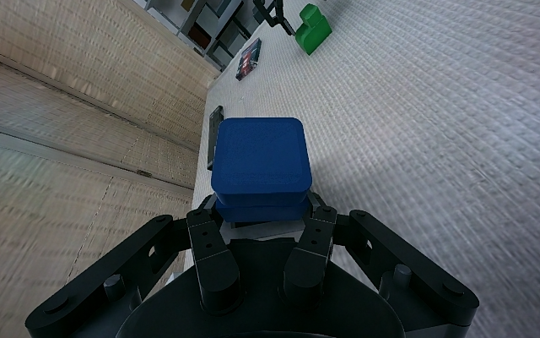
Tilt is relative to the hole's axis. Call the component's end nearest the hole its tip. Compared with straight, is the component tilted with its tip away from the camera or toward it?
It's tilted with its tip away from the camera.
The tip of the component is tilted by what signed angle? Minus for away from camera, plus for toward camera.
-10°
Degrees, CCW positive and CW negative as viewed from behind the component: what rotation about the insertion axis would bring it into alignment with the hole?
9°
